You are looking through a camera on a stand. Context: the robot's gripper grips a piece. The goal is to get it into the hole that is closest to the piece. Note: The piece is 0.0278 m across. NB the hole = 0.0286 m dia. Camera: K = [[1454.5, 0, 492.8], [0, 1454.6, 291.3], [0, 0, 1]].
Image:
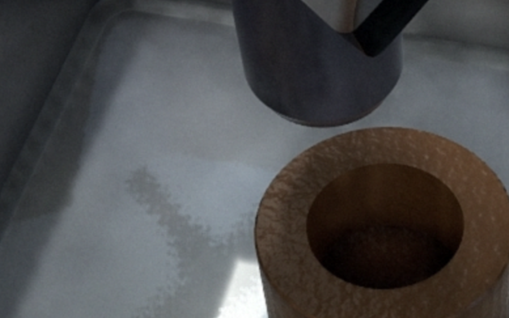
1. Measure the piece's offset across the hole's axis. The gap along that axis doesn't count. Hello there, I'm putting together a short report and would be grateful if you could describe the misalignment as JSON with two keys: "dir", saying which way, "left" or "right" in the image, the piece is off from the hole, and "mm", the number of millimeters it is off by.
{"dir": "left", "mm": 8.4}
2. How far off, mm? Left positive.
8.4 mm
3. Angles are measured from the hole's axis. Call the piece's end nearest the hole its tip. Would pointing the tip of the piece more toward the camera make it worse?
No
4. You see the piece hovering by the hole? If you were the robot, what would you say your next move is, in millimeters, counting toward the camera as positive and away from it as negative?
+18.5 mm
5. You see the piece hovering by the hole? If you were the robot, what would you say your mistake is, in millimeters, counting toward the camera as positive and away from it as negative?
-18.5 mm
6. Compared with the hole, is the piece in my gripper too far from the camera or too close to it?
It's too far from the camera.
